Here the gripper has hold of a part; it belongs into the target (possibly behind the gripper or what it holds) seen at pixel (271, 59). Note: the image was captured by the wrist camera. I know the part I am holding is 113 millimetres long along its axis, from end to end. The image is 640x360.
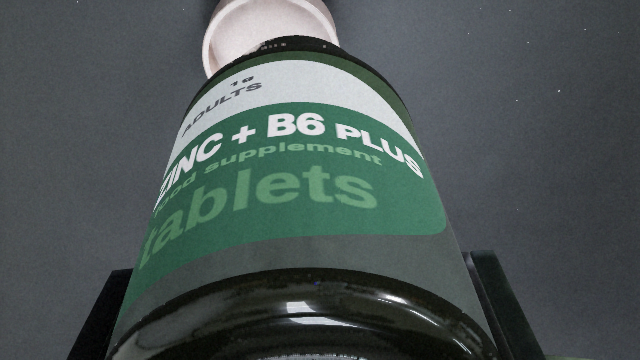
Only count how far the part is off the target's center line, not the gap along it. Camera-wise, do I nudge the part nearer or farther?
farther
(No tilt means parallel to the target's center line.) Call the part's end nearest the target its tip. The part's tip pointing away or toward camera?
away
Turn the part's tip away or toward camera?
toward
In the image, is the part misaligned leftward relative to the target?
No
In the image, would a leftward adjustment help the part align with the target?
Yes
